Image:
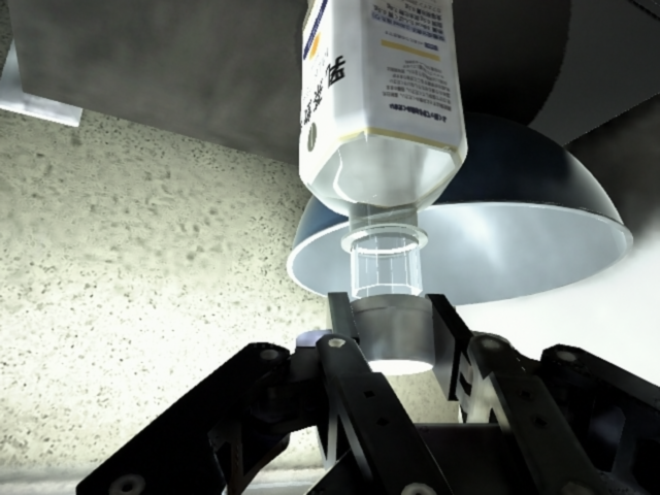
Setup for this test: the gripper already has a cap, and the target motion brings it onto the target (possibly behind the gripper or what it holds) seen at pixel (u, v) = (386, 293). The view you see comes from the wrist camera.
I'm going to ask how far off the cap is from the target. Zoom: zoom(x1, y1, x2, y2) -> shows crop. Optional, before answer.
zoom(330, 260, 480, 410)
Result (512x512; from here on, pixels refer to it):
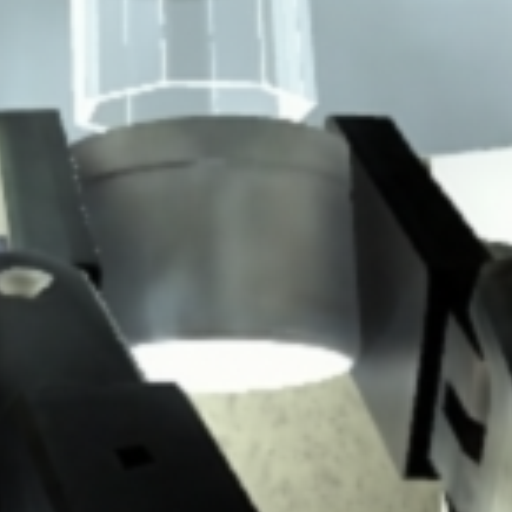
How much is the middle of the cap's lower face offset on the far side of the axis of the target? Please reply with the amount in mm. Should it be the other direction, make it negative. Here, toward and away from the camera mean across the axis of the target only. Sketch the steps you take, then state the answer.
Leading end at [197, 162], target at [191, 114]
Gap along the axis ≈ 5.7 mm
Pushed straight on, it lands at [195, 110]
Its miss has a component of 4.4 px closer to the camera
Scale that way ≈ 2.35 px/mm
Offset = 4.4 / 2.35 = 1.9 mm
Answer: -1.9
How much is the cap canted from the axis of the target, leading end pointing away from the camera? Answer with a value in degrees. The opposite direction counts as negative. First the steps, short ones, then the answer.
If it were straight, the cap would be seen about 77° from end-on
It's seen about 72° from end-on
Its back end leans 77 - 72 = 5° closer to the camera, so its leading end points farther from the camera
Answer: +5
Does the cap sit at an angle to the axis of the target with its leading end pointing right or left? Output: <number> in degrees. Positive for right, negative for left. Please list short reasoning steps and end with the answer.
Leading end at [197, 162]
20 mm back along its center line: [209, 352]
If it were straight, that would be at [206, 355]
The difference has a component of 3.2 px right
At about 9.99 px/mm, that's 3.2 / 9.99 = 0.3 mm
Its back end leans asin(0.3 / 20) = 1° that way, so its leading end points left
Answer: -1
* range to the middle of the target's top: 17.1 cm
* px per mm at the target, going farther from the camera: 2.3
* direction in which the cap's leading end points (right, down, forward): [0.00, -0.90, 0.43]
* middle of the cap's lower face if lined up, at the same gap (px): [194, 166]
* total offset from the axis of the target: 1.9 mm
